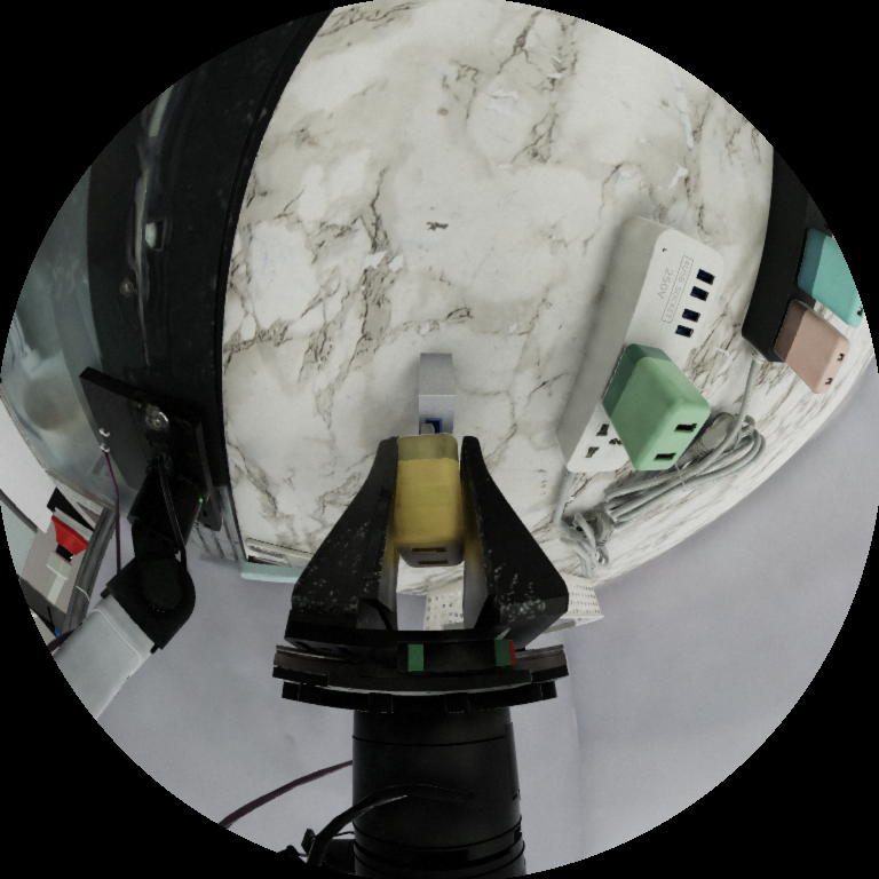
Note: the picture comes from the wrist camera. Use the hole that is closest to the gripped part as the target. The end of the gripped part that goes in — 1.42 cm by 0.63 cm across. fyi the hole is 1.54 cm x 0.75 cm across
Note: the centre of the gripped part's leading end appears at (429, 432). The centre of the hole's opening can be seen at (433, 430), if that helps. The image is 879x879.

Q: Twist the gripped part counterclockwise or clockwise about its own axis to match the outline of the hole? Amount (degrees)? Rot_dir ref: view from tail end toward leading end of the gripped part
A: Clockwise, 7°
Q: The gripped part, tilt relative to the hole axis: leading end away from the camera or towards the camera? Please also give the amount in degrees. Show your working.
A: Leading end at (429, 432)
50 mm back along its center line: (430, 528)
If it were straight, that would be at (429, 523)
The difference has a component of 5.3 px away from the camera
At about 1.12 px/mm, that's 5.3 / 1.12 = 4.7 mm
Its tail end leans asin(4.7 / 50) = 5° that way, so its leading end points towards the camera
Answer: Towards, 5°
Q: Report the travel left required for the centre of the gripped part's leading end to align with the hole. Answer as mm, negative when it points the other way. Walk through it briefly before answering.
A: Leading end at (429, 432), hole at (433, 430)
Gap along the axis ≈ 1.1 mm
Pushed straight in, it lands at (429, 431)
Its miss has a component of 4.3 px left
Scale that way ≈ 2.01 px/mm
Offset = 4.3 / 2.01 = 2.1 mm
Answer: -2.1
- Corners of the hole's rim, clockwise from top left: (425, 419), (441, 419), (440, 441), (425, 441)
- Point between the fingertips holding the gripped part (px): (427, 462)
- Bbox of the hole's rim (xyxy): [425, 419, 441, 441]
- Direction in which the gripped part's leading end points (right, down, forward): [-0.03, -0.79, 0.61]
